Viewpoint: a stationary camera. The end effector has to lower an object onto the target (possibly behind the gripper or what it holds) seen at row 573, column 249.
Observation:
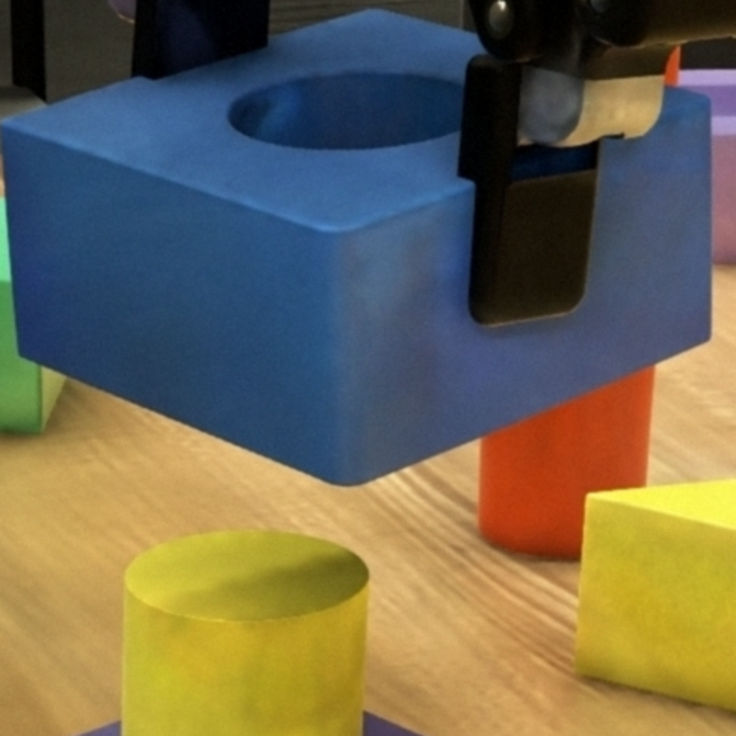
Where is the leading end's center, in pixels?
(368, 347)
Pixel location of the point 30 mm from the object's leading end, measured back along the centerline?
(359, 159)
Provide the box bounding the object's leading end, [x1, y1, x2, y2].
[13, 227, 724, 494]
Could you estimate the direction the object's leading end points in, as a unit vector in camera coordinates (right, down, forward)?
[0.03, 0.93, 0.38]
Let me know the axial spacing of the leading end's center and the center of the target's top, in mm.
37 mm
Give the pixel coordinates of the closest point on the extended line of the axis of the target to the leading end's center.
(248, 342)
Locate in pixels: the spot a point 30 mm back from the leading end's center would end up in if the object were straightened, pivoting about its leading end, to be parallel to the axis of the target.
(370, 155)
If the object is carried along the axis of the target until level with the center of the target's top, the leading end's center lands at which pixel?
(366, 578)
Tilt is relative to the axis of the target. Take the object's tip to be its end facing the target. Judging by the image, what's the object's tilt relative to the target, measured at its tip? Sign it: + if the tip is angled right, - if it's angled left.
3°
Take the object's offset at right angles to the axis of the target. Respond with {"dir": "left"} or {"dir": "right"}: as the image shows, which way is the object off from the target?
{"dir": "right"}
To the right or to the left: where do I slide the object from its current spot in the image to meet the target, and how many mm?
To the left, 18 mm
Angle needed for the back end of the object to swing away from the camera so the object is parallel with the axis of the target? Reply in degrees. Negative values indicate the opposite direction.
+4
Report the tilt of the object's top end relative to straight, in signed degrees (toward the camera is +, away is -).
+4°
